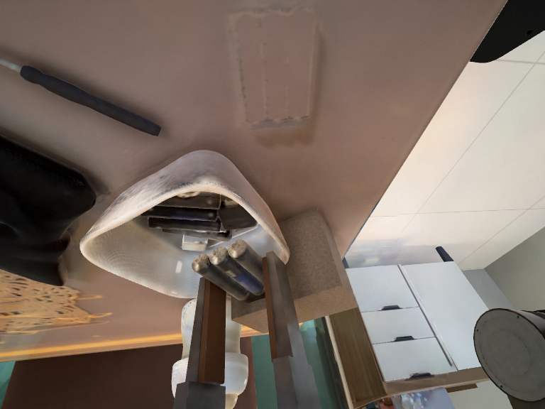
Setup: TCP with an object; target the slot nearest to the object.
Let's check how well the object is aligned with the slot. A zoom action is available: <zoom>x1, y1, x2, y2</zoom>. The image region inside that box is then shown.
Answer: <zoom>180, 210, 320, 350</zoom>
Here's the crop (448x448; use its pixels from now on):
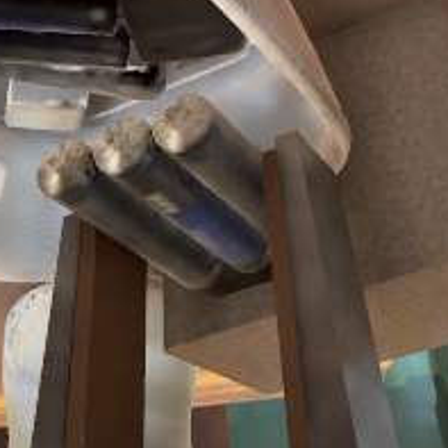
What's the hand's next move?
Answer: Swing the object's back end 2° down in the image, pivoting on its leading end. Move the object 6.0 mm farther from the camera. Then guide it straight in.
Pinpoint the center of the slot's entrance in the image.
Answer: (266, 254)
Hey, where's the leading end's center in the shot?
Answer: (254, 249)
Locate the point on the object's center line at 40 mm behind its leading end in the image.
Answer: (131, 152)
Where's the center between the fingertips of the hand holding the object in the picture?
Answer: (200, 200)
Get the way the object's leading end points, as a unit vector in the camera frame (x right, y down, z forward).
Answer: [0.43, 0.60, 0.68]
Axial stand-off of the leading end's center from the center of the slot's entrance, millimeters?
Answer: 12.9 mm
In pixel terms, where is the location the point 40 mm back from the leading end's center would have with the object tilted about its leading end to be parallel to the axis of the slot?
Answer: (125, 162)
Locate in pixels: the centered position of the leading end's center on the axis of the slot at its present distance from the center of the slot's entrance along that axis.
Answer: (234, 233)
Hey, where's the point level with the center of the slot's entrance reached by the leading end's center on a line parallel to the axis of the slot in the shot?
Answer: (286, 270)
